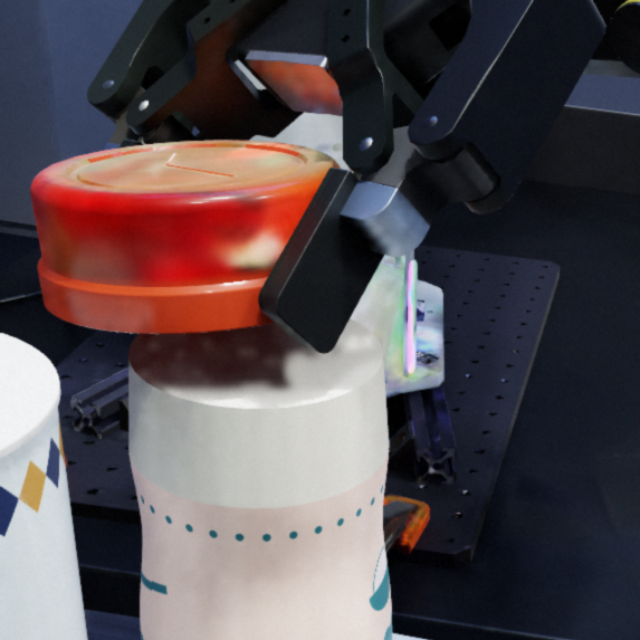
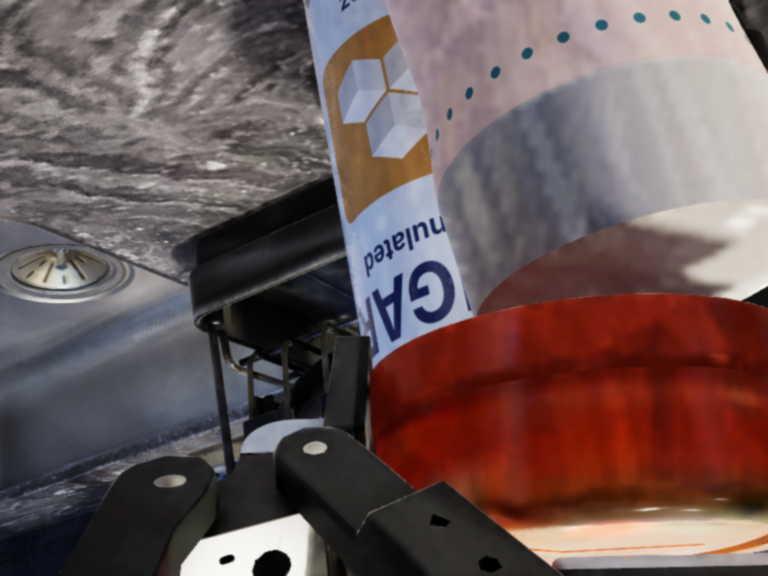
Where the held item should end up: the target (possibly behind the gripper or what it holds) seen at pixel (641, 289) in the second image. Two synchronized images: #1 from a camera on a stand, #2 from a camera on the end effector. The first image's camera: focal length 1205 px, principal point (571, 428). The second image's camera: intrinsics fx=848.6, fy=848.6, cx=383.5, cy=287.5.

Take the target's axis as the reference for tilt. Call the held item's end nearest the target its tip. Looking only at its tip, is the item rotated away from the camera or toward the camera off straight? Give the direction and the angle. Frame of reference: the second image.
Away from the camera, 3°
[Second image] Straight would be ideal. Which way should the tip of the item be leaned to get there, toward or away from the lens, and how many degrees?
Toward the lens, 3°
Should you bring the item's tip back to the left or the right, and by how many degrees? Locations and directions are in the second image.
The left, 7°
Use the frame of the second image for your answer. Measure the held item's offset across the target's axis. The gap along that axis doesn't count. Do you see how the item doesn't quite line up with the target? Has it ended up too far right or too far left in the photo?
It's ended up too far left.
